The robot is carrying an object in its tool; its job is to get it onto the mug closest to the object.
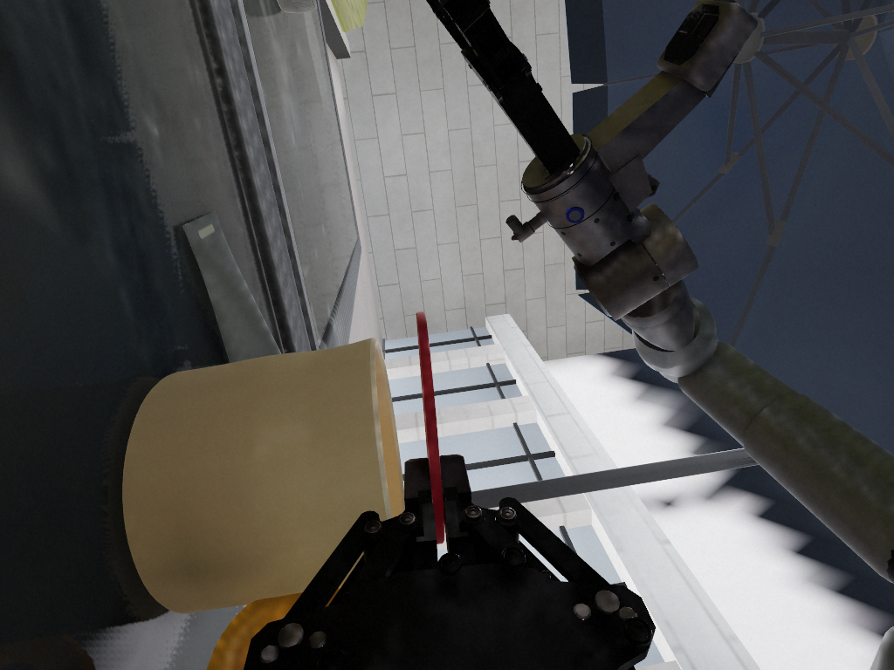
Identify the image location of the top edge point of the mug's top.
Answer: (378,338)
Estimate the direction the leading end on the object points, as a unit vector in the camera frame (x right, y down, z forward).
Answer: [-0.99, 0.08, -0.06]
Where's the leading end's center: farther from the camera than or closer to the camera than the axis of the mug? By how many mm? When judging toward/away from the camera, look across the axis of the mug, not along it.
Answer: Can't tell exactly from this view: somewhere between 13.0 mm closer and 11.0 mm farther. A closer look or another angle would help.
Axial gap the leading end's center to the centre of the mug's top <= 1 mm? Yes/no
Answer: no
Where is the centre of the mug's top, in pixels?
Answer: (393,453)
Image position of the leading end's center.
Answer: (425,423)
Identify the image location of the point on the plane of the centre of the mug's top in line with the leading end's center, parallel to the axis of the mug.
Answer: (390,429)
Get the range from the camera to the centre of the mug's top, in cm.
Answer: 20.7 cm
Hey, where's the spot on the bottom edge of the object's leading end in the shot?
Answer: (434,542)
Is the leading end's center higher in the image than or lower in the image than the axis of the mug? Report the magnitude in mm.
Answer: 9.6 mm higher
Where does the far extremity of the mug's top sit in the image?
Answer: (399,450)
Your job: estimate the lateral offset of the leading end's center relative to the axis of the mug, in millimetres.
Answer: 9.6
